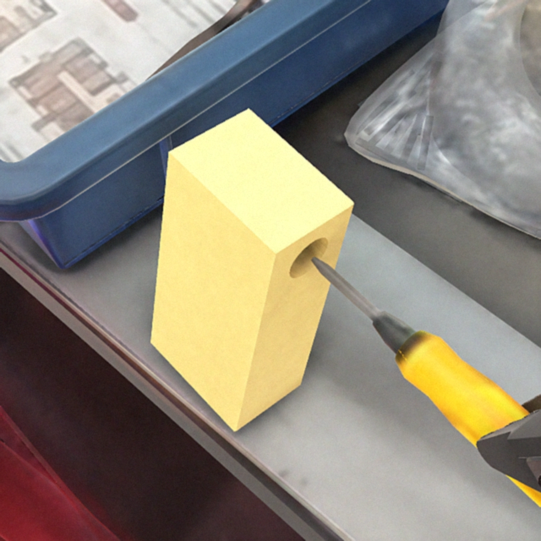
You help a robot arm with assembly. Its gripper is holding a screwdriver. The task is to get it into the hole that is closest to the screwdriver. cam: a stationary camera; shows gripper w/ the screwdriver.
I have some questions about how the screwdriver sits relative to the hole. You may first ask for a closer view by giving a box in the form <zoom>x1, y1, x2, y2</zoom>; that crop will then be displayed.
<zoom>240, 200, 420, 380</zoom>
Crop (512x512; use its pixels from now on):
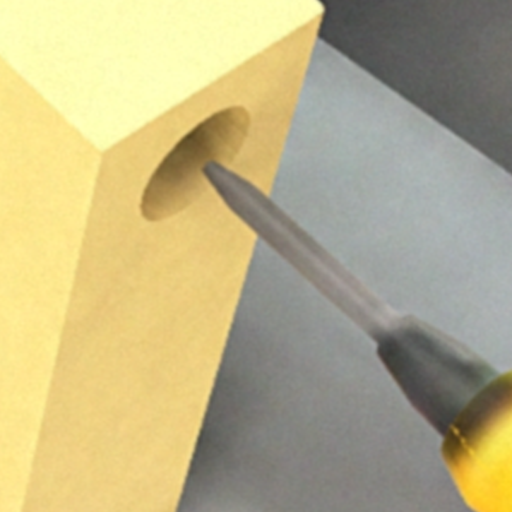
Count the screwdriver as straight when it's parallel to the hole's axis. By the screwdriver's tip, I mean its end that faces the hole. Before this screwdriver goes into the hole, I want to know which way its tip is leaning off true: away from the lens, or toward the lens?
Away from the lens
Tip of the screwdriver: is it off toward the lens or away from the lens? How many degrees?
Away from the lens, 4°
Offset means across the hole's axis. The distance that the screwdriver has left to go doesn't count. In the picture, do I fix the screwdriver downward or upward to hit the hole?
Fix it downward in the picture.
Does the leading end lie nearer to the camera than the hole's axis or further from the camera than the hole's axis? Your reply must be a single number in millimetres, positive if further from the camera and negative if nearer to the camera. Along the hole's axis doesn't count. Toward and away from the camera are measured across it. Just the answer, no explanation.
-1
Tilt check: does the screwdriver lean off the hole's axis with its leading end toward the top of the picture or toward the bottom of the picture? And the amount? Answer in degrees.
down, 1 degree
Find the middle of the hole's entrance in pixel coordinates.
[195, 164]
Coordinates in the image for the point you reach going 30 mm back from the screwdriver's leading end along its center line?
[423, 360]
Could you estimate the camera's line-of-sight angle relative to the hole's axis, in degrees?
69 degrees
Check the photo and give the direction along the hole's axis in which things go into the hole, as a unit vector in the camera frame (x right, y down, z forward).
[-0.67, -0.64, 0.38]
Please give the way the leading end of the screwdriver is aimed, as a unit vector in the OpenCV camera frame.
[-0.65, -0.61, 0.45]
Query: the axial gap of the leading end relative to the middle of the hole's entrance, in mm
1 mm
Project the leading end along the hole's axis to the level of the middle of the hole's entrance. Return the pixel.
[198, 157]
